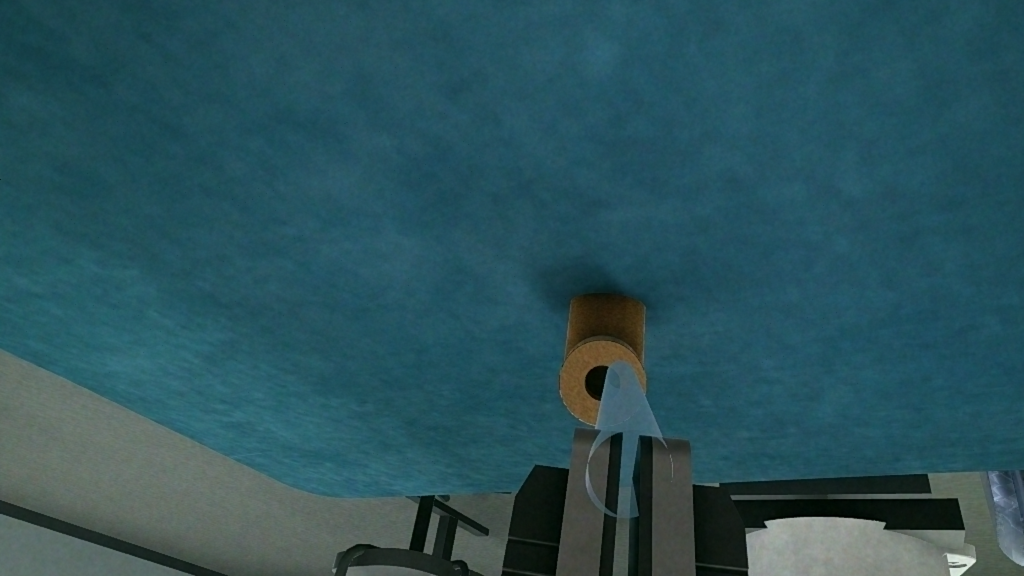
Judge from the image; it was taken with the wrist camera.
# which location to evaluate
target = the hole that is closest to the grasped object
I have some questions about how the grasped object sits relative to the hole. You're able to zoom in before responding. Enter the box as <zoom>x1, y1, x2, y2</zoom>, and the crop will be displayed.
<zoom>550, 310, 690, 450</zoom>
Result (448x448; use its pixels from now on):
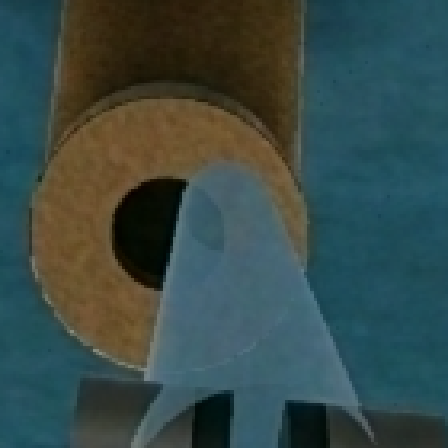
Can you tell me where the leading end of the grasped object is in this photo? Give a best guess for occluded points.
[226, 207]
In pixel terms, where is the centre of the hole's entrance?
[167, 234]
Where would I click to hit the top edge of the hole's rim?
[167, 177]
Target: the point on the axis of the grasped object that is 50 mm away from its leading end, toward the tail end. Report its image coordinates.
[230, 241]
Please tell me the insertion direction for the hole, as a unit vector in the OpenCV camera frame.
[0.14, 0.01, 0.99]
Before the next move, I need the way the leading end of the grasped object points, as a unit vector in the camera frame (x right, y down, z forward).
[0.15, 0.06, 0.99]
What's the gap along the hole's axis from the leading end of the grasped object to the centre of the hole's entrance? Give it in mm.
Hard to tell when looking along the axis: roughly 0 to 23 mm. A look from the side would help.
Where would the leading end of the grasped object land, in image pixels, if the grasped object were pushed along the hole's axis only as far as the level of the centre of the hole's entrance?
[225, 198]
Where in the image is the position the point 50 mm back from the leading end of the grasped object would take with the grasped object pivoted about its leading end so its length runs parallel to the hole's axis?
[239, 268]
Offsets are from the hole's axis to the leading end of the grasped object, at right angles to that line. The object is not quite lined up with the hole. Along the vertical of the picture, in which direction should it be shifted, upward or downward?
Downward
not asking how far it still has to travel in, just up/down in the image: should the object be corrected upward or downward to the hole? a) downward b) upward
a
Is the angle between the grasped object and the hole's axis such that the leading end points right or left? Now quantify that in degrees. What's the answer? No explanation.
Right, 1°
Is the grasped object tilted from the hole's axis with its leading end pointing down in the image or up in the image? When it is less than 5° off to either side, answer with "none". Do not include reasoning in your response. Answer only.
none
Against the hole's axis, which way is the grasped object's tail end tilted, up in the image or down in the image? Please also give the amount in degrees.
Up, 3°
